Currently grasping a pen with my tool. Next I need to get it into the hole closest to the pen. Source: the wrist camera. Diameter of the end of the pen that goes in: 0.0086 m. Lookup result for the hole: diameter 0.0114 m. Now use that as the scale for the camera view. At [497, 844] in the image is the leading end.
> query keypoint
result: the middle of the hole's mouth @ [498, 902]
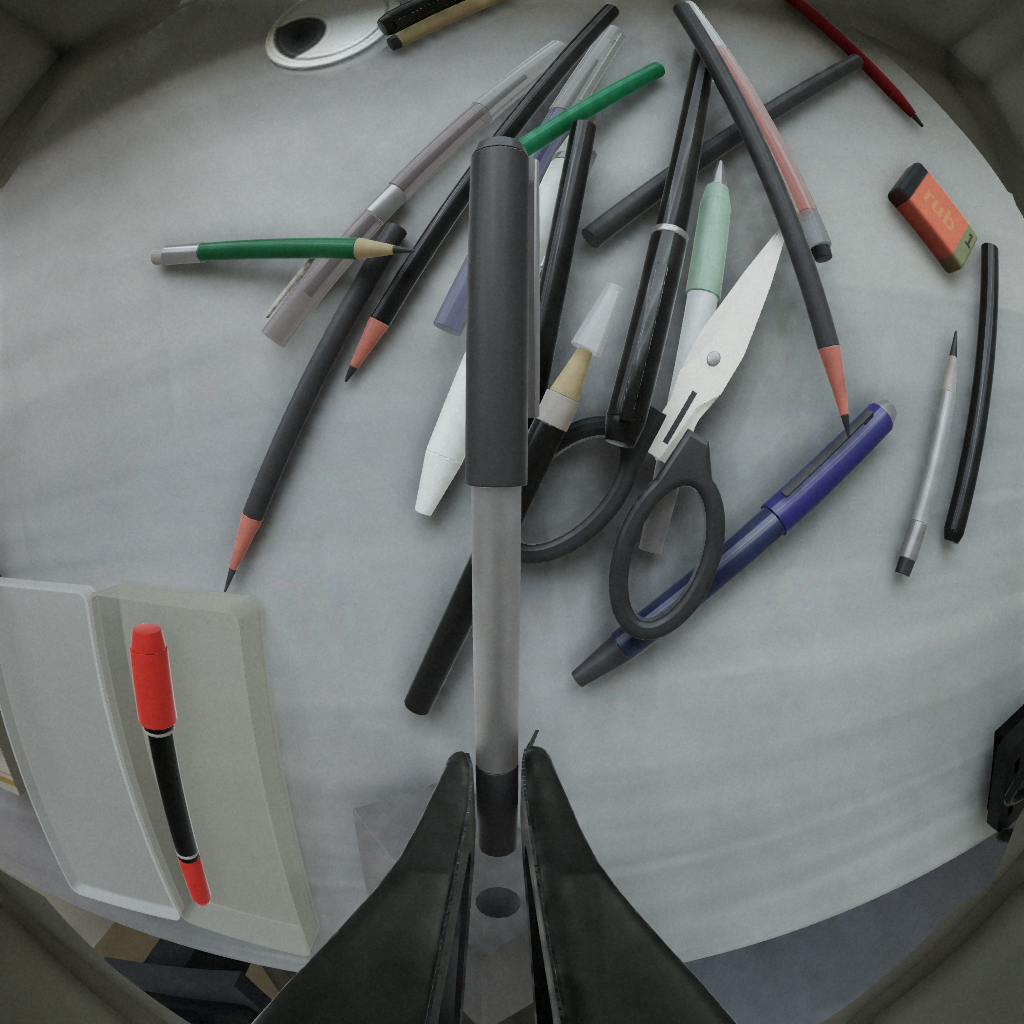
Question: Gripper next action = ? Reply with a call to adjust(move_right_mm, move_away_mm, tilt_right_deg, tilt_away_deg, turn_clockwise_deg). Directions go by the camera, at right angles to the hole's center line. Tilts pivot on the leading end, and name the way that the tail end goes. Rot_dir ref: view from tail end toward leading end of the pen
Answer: adjust(0.2, 4.0, 1, 3, 0)

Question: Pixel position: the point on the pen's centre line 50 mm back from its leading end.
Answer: [496, 642]

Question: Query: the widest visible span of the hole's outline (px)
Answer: 45 px

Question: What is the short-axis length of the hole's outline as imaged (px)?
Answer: 31 px

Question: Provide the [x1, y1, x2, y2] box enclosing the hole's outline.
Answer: [475, 887, 520, 917]

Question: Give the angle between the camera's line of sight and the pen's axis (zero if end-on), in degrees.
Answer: 45 degrees

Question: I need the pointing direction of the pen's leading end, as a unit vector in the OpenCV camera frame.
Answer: [-0.01, 0.99, 0.15]

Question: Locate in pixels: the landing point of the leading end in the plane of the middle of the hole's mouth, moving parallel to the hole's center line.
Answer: [497, 913]
